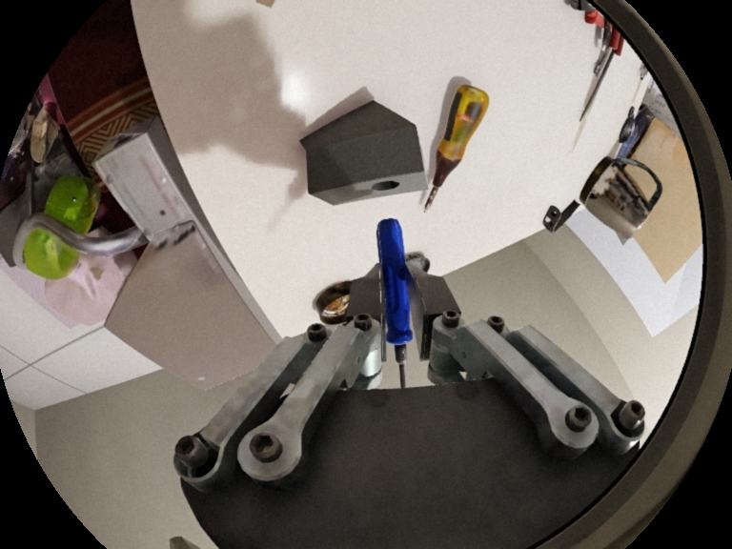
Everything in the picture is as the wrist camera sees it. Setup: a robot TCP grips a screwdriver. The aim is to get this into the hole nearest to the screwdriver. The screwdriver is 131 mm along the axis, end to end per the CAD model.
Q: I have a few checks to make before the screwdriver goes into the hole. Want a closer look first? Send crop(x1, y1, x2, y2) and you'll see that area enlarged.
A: crop(300, 160, 450, 310)
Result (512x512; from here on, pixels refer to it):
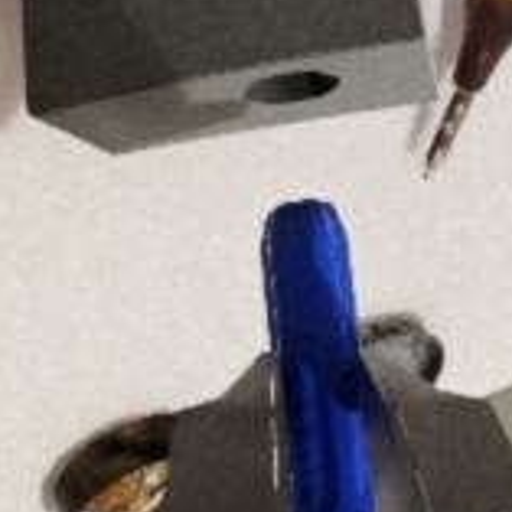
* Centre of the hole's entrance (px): [290, 88]
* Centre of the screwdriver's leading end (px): [300, 204]
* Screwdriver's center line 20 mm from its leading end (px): [313, 327]
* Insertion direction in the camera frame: [-0.10, -0.99, -0.01]
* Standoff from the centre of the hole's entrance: 20 mm
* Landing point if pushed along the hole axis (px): [286, 89]
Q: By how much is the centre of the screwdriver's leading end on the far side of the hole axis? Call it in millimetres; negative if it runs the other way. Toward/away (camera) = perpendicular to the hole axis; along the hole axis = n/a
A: 0
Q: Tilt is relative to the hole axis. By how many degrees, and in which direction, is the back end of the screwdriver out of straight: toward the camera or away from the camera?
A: 3°, toward the camera
